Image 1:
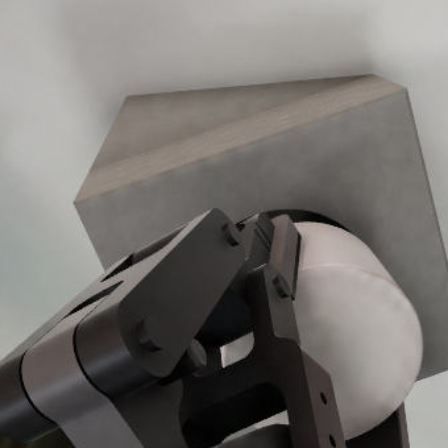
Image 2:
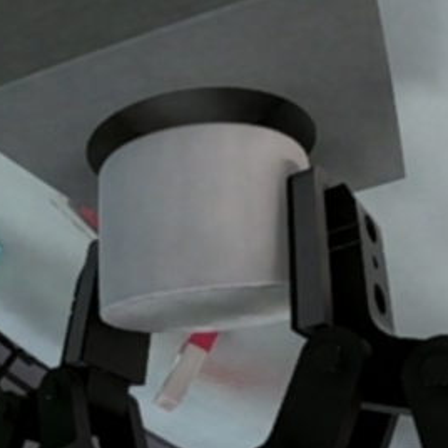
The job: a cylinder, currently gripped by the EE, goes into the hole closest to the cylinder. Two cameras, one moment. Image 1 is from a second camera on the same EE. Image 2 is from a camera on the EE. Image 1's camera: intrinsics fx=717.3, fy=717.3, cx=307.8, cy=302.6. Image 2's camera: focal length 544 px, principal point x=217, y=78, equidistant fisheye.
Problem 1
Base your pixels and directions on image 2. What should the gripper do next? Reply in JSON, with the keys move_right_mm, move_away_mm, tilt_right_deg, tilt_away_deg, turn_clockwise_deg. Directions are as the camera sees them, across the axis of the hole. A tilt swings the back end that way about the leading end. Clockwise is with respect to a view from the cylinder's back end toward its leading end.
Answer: {"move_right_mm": 0.2, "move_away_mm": -4.8, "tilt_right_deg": 1, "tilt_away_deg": -1, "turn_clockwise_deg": 0}
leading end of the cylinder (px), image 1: x=302, y=304
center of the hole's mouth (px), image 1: x=285, y=300
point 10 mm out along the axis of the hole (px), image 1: x=290, y=313
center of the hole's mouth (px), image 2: x=202, y=154
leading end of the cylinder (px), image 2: x=203, y=174
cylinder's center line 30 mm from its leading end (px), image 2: x=214, y=286
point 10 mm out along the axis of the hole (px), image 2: x=206, y=189
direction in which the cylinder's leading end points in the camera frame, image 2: [-0.09, -0.81, 0.58]
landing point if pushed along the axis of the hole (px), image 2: x=202, y=162
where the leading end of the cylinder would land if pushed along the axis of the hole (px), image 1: x=300, y=300
